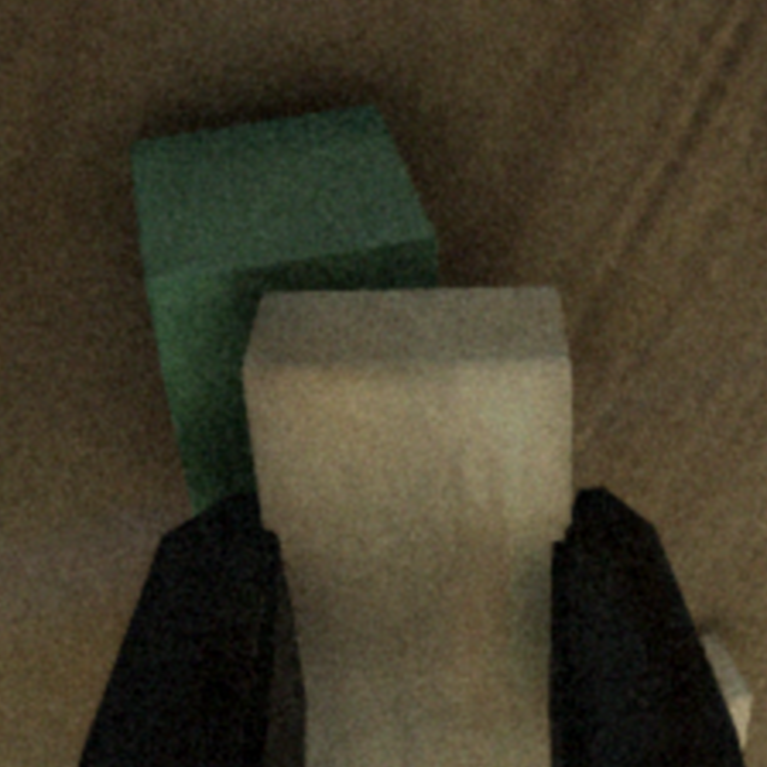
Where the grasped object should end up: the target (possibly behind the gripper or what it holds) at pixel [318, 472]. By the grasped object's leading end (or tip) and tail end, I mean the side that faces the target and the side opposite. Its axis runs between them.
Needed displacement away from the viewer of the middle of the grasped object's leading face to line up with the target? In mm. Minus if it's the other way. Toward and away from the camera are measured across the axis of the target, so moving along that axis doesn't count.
-1.9
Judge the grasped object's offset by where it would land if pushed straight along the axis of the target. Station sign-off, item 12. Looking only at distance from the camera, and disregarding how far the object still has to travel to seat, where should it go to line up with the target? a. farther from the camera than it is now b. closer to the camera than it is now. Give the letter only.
b
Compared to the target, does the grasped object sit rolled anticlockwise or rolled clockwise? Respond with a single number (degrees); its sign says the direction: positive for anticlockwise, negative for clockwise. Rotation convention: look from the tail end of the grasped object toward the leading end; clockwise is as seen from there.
-0.3
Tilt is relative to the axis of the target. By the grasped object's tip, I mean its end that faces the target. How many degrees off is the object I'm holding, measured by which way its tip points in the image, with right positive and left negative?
13.2°
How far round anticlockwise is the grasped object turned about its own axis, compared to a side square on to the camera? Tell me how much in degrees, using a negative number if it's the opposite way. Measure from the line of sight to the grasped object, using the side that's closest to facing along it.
+3.8
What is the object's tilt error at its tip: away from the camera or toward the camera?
The tip is off by 11.7° away from the camera.
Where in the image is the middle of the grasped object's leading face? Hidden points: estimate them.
[425, 525]
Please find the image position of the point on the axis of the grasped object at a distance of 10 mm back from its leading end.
[424, 584]
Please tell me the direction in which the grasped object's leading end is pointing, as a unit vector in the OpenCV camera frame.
[0.02, -0.35, 0.94]
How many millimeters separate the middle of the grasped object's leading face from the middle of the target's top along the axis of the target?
11.0 mm
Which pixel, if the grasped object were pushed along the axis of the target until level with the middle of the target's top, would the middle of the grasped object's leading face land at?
[402, 458]
